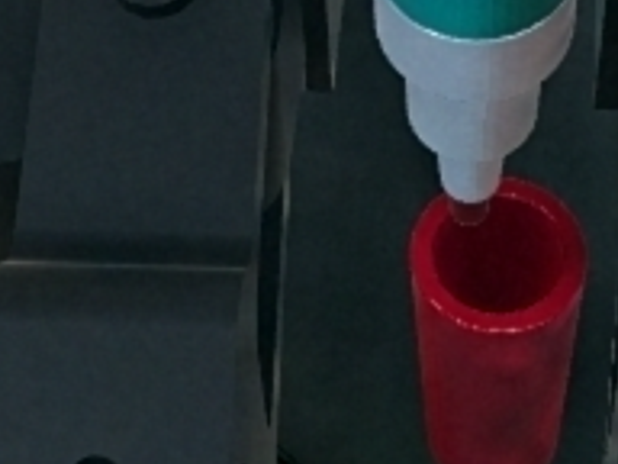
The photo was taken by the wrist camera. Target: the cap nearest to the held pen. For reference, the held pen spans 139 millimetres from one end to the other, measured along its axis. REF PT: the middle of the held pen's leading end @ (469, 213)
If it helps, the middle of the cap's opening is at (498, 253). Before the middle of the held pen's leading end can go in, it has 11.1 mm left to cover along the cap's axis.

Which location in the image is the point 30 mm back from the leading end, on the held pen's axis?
(473, 45)

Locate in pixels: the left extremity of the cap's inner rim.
(432, 250)

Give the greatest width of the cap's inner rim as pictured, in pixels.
131 px

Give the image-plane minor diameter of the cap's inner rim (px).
116 px

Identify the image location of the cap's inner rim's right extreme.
(564, 255)

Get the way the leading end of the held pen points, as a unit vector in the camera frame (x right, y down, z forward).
[0.09, 0.56, 0.83]

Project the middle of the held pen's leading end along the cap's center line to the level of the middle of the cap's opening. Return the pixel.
(468, 268)

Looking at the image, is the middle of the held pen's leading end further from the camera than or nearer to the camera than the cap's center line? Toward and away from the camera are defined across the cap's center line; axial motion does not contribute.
Nearer
